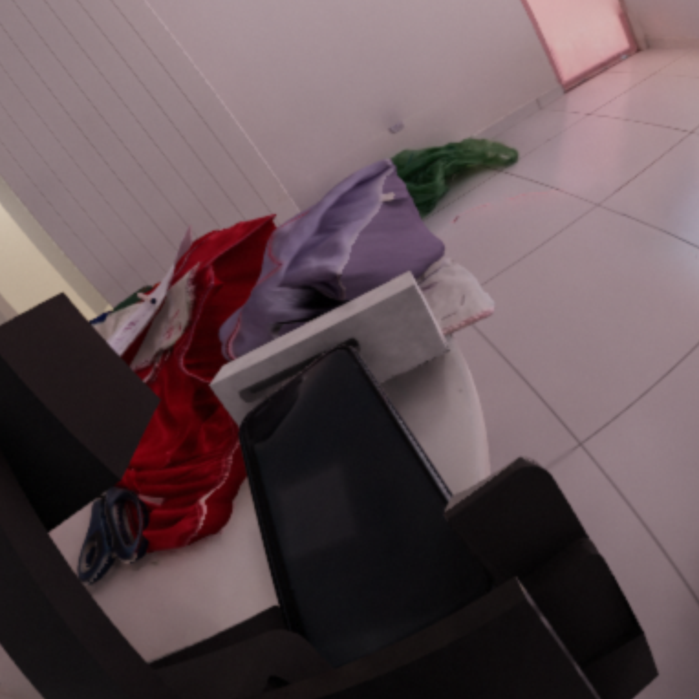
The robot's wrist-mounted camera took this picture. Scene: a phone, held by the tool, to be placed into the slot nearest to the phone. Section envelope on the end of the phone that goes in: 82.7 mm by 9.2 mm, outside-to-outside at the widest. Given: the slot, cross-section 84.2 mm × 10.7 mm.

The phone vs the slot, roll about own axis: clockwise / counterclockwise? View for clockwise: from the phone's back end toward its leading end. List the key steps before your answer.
Across its leading end, its midline runs from (250, 415) to (335, 349)
Matched to the slot, that would run from (246, 412) to (338, 353)
So it's rolled about 6° counterclockwise
Answer: Counterclockwise

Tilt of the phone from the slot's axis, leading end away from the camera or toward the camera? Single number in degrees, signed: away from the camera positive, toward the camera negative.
-1

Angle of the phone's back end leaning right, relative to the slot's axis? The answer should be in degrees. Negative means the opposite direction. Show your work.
Leading end at (291, 383)
50 mm back along its center line: (316, 444)
If it were straight, that would be at (272, 434)
The difference has a component of 45.2 px right
At about 2.08 px/mm, that's 45.2 / 2.08 = 21.7 mm
Its back end leans asin(21.7 / 50) = 26° that way, so its leading end points left
Answer: 26
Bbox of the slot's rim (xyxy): [236, 336, 363, 404]
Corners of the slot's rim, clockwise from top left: (236, 391), (354, 336), (363, 351), (245, 404)
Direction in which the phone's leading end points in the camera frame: [-0.24, -0.47, 0.85]
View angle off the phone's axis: 40°
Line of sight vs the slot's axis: 30°
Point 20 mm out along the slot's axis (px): (290, 389)
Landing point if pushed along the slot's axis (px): (295, 373)
